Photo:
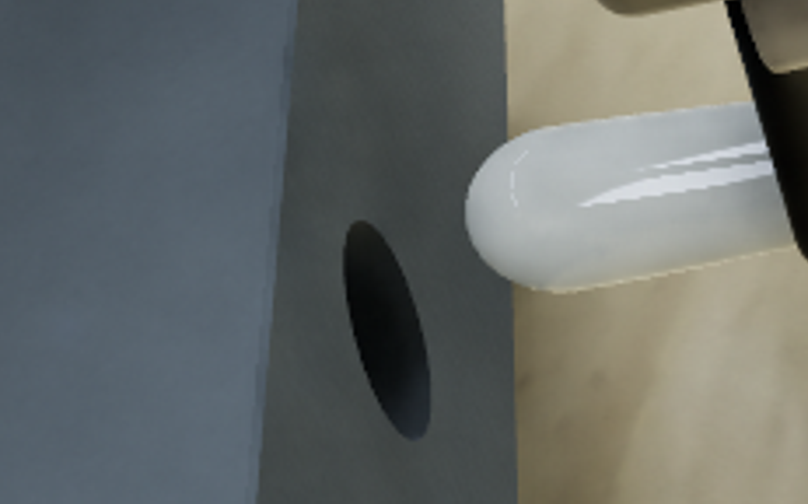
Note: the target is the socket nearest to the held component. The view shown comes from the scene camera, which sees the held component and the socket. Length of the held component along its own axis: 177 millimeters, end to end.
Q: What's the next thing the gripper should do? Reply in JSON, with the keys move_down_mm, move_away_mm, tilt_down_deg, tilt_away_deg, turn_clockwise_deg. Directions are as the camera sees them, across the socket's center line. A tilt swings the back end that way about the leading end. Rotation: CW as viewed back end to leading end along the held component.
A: {"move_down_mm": 6.5, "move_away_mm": 0.1, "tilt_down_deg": -7, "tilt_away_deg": 1, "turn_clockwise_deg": 0}
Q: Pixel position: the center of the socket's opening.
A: (388, 329)
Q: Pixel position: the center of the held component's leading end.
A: (468, 222)
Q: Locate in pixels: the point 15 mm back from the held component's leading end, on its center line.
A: (652, 192)
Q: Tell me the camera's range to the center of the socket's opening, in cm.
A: 18.5 cm
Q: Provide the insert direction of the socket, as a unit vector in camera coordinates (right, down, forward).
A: [-0.92, 0.27, 0.28]
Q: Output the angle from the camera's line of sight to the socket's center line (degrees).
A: 73.0
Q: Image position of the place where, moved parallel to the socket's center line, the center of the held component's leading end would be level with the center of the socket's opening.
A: (366, 253)
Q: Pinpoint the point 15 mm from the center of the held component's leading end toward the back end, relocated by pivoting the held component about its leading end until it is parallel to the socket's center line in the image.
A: (647, 169)
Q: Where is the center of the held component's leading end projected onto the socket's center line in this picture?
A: (491, 300)
